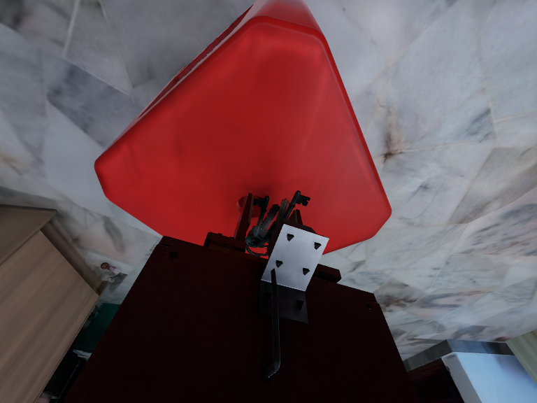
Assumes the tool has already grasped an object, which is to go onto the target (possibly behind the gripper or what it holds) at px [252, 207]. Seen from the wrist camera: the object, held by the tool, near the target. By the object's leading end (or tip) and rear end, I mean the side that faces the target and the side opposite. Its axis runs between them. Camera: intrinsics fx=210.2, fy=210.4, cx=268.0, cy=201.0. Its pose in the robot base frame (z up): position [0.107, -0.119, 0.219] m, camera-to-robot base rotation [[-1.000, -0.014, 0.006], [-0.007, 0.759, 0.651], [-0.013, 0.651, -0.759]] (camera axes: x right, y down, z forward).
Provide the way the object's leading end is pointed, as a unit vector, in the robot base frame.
[-0.03, 0.06, -1.00]

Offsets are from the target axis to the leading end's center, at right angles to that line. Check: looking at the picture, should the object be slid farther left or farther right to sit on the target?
Farther left

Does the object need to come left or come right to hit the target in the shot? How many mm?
Left, 18 mm

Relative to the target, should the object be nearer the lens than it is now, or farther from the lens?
Farther

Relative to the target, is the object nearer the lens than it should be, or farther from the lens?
Nearer

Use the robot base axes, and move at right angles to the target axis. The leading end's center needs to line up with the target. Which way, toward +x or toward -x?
+x

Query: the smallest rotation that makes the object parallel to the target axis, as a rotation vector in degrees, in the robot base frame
[-3, -1, 0]

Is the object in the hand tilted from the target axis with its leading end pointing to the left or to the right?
Right

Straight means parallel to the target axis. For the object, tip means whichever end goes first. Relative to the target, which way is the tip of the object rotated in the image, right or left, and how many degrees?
Right, 1.7 degrees
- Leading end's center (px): (267, 222)
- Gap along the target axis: 38 mm
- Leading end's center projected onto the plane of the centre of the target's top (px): (267, 198)
